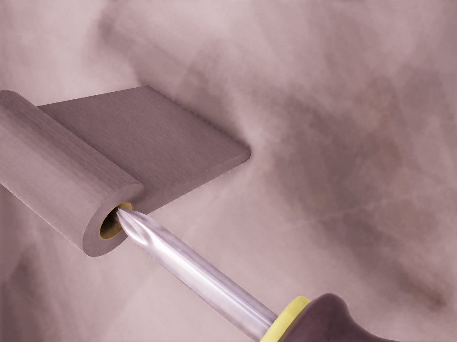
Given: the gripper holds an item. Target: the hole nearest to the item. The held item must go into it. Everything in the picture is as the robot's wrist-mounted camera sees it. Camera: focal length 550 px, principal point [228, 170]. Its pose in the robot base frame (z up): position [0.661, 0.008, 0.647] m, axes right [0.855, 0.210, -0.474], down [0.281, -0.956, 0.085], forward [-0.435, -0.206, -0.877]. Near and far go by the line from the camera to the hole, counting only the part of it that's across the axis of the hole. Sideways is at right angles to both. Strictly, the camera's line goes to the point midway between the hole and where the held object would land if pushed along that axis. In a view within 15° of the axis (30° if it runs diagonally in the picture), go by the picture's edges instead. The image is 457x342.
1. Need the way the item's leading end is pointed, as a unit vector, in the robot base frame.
[-0.96, 0.27, 0.00]
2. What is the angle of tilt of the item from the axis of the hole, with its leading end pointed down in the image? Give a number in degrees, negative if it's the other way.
-1
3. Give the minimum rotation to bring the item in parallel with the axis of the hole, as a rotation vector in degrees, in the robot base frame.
[0, 0, 1]
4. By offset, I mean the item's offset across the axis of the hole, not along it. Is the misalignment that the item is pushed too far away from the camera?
No
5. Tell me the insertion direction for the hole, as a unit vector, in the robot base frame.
[-0.97, 0.26, 0.00]
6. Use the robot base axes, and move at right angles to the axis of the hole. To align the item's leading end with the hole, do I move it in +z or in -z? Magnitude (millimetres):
-z, 0.9 mm
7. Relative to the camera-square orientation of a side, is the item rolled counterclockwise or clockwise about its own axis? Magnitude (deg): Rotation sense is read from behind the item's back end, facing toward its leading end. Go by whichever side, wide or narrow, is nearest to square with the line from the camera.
counterclockwise, 27°
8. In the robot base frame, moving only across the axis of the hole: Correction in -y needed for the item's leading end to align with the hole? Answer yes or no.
yes
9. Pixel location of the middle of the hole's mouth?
[116, 220]
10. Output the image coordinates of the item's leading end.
[119, 210]
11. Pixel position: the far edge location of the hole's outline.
[124, 226]
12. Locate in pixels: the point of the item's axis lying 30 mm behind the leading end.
[233, 303]
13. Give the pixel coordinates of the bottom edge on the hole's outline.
[102, 238]
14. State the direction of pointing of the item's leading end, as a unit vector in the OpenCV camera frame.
[-0.76, -0.53, 0.37]
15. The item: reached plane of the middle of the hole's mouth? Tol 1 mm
yes
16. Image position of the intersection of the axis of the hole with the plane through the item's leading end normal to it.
[117, 221]
